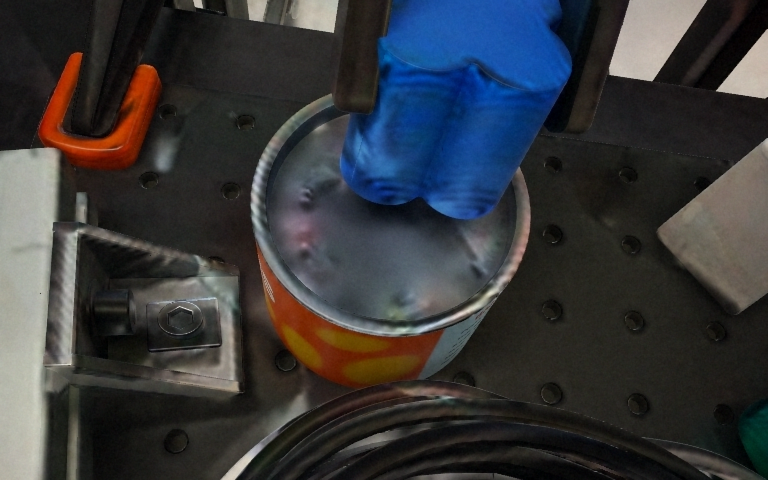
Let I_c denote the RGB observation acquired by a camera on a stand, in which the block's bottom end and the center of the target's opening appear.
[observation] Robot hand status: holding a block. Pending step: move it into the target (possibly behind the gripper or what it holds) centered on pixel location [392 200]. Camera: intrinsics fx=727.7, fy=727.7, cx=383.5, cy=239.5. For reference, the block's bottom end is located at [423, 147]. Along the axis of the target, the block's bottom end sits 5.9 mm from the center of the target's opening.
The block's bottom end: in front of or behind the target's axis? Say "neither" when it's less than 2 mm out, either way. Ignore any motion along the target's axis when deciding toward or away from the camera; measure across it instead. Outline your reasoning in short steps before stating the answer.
Bottom at [423, 147], target at [392, 200]
Gap along the axis ≈ 5.9 mm
Pushed straight in, it lands at [420, 161]
Its miss has a component of 44.0 px away from the viewer
Scale that way ≈ 3.72 px/mm
Offset = 44.0 / 3.72 = 11.8 mm
So: behind
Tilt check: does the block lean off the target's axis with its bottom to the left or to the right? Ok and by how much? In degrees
5° left
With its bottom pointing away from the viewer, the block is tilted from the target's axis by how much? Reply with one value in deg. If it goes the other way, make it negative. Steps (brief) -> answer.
If it were straight, the block would be seen about 33° from end-on
It's seen about 42° from end-on
Its rear end leans 42 - 33 = 9° away from the viewer, so its bottom points toward the viewer
So: -9
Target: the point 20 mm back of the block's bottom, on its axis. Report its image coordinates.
[446, 86]
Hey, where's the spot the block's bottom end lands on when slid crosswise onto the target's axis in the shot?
[395, 187]
